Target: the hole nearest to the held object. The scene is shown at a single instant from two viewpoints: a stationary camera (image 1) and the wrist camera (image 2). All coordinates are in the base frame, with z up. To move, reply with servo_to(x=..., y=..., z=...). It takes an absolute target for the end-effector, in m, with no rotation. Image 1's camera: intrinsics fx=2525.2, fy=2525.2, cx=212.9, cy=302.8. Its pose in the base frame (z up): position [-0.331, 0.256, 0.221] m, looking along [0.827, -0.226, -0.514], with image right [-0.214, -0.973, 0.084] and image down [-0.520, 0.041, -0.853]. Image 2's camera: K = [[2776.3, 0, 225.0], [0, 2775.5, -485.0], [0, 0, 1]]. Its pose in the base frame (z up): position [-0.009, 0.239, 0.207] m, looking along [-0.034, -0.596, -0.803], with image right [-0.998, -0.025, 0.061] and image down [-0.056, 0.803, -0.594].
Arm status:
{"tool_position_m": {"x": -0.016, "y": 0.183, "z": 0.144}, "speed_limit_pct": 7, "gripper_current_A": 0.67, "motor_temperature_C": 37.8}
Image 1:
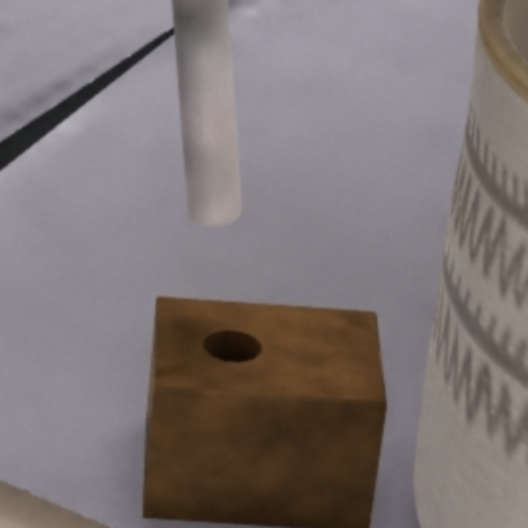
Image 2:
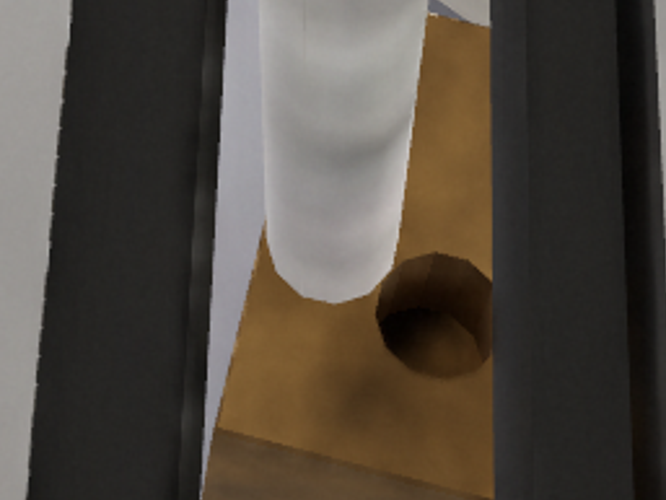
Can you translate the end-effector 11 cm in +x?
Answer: servo_to(x=0.094, y=0.183, z=0.144)
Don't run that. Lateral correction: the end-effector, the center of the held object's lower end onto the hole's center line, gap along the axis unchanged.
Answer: servo_to(x=-0.025, y=0.181, z=0.144)
